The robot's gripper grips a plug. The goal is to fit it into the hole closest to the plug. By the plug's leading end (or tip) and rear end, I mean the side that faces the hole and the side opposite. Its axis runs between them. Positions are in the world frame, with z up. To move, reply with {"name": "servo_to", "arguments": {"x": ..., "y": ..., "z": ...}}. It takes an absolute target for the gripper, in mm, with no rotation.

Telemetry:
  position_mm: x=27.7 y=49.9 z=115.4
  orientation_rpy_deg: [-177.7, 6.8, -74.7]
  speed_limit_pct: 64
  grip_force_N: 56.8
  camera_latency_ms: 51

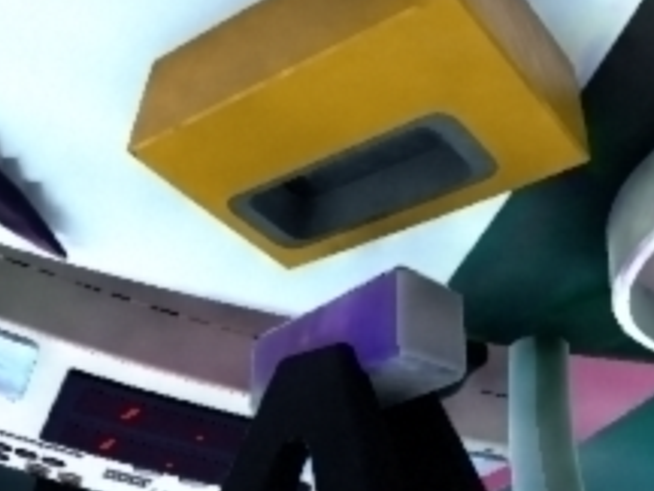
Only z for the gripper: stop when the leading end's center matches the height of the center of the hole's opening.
{"name": "servo_to", "arguments": {"x": 27.7, "y": 49.9, "z": 96.2}}

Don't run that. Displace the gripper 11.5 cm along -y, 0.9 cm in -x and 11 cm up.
{"name": "servo_to", "arguments": {"x": 18.7, "y": -65.1, "z": 225.4}}
